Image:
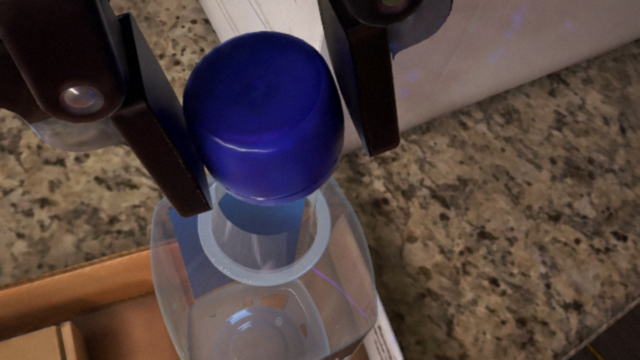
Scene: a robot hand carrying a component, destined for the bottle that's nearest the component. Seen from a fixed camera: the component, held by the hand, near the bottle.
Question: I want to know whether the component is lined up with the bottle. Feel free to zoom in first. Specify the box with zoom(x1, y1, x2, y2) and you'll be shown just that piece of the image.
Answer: zoom(160, 90, 390, 320)
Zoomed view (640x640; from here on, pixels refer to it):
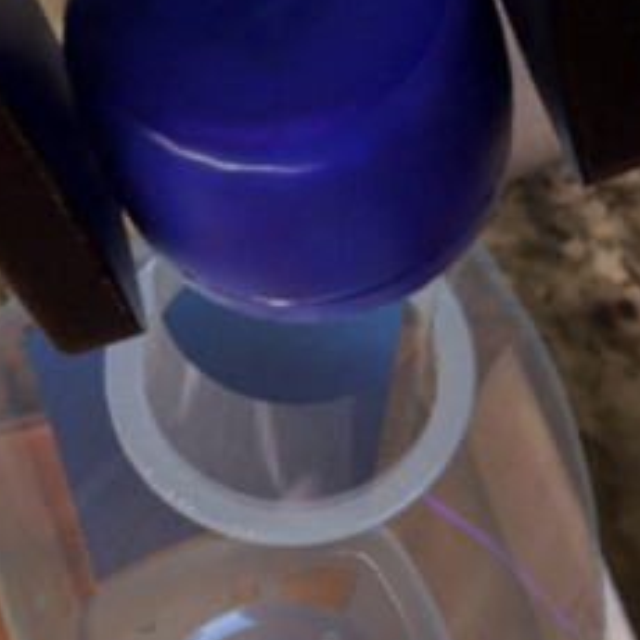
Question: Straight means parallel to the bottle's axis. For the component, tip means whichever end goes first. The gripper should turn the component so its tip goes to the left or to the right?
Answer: So the tip goes to the left.
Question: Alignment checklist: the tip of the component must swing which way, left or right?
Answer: left
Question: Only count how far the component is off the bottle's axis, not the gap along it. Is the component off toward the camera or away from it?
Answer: away
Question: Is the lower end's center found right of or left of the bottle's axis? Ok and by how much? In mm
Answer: 1.5 mm right
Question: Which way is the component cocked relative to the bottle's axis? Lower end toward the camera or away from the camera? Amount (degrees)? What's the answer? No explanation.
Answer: 0°
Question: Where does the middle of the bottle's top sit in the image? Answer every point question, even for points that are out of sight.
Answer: (297, 273)
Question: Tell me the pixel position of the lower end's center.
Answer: (323, 154)
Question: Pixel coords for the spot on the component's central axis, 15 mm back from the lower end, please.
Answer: (285, 48)
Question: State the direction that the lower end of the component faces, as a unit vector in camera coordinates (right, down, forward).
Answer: [0.12, 0.46, 0.88]
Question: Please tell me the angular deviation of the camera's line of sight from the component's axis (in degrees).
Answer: 32
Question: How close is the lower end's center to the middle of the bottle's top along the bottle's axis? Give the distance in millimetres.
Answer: 6.8 mm
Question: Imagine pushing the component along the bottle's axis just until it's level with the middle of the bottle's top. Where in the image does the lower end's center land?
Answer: (320, 196)
